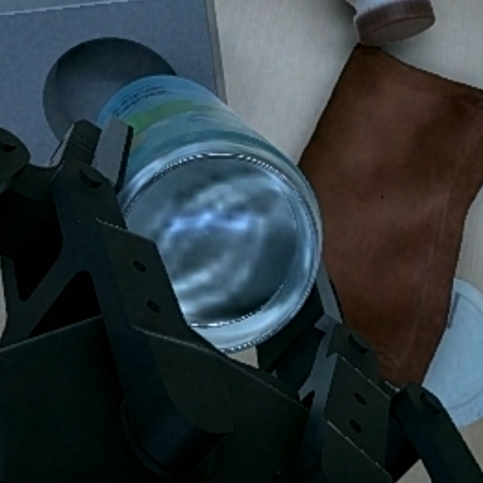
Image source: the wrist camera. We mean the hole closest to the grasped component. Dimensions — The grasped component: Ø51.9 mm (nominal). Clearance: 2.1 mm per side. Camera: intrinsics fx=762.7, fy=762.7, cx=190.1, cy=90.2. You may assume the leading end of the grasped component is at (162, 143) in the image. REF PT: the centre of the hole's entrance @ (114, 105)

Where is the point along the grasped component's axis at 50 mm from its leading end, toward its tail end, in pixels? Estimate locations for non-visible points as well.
(178, 176)
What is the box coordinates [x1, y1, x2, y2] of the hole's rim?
[42, 37, 185, 168]
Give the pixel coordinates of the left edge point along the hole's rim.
(44, 86)
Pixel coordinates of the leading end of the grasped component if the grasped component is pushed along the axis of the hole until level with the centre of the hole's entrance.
(166, 122)
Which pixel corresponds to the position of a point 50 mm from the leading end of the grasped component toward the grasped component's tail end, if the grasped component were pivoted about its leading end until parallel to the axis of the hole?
(147, 217)
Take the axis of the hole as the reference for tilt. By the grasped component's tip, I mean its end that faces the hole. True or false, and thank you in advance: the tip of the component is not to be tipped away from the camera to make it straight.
True
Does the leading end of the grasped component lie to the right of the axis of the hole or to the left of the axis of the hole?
right
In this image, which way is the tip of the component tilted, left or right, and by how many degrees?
Left, 6 degrees
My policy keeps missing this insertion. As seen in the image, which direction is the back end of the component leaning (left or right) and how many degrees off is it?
Right, 6 degrees
